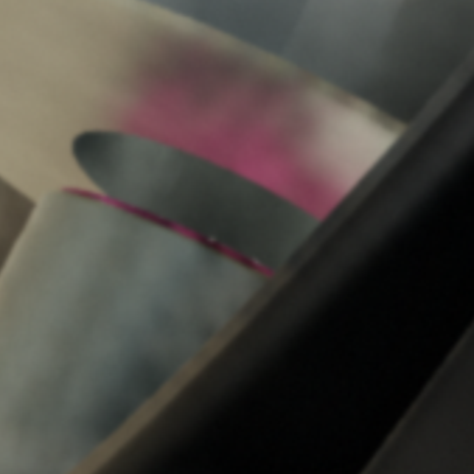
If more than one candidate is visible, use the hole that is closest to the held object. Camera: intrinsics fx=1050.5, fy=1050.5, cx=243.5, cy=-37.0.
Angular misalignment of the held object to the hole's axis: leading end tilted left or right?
Left
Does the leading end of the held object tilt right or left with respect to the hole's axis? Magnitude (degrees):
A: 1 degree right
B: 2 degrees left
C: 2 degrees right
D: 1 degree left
B
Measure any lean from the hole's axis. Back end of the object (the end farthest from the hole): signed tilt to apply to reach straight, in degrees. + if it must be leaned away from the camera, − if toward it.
-5°
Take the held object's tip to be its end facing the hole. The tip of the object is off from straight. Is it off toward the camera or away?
toward
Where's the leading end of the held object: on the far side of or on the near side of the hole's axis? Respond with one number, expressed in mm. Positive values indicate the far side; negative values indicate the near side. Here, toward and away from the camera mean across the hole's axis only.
-0.3
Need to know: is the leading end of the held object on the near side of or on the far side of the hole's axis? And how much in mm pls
Near side, 0.3 mm
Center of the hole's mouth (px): (231, 231)
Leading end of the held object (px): (211, 268)
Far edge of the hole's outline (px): (214, 266)
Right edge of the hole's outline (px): (397, 317)
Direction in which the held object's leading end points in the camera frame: [0.42, -0.82, 0.38]
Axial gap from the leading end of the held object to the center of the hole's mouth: 5.1 mm
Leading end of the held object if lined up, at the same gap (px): (212, 269)
